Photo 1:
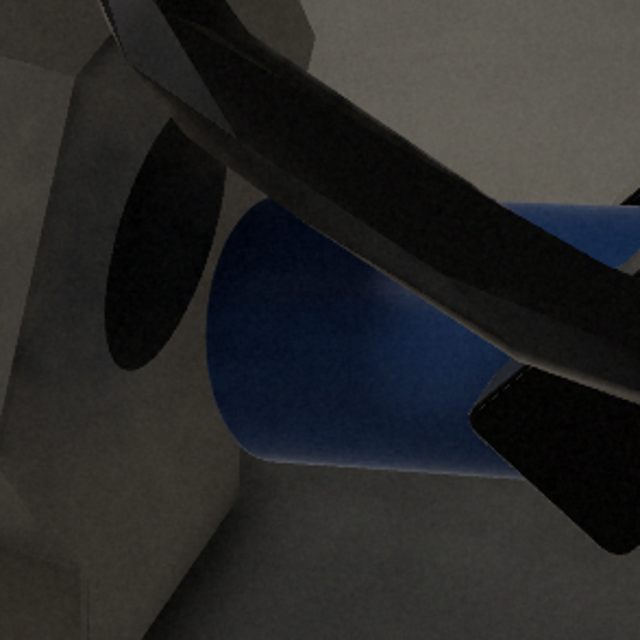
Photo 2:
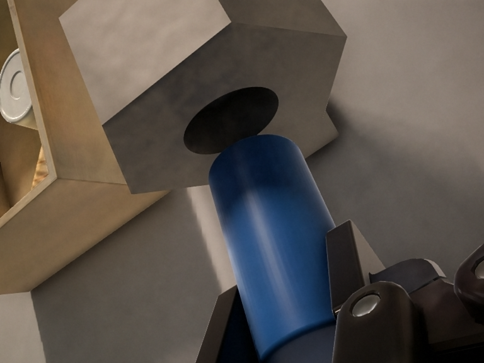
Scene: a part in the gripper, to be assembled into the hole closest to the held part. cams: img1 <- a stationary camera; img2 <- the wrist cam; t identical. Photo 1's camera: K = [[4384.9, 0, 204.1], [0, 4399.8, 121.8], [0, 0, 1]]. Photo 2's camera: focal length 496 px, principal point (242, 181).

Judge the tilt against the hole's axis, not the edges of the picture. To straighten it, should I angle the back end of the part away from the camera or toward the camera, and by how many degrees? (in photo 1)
Away from the camera, 13 degrees

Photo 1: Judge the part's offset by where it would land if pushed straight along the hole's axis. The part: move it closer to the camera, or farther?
Closer

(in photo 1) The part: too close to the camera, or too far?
Too far

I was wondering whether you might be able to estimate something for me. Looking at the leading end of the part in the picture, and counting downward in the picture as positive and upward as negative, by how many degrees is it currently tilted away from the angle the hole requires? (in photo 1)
+12°

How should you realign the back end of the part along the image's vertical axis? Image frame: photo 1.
Tilt it down
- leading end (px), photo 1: (270, 327)
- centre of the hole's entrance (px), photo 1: (167, 234)
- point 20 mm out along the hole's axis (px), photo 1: (336, 285)
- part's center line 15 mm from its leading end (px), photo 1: (391, 333)
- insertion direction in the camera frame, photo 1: [-0.90, -0.26, 0.33]
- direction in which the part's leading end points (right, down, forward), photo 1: [-0.85, -0.02, 0.52]
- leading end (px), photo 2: (254, 168)
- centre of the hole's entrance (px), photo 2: (232, 122)
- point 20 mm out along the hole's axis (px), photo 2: (261, 178)
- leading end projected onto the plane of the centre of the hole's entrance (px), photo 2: (236, 133)
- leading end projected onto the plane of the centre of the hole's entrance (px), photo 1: (158, 292)
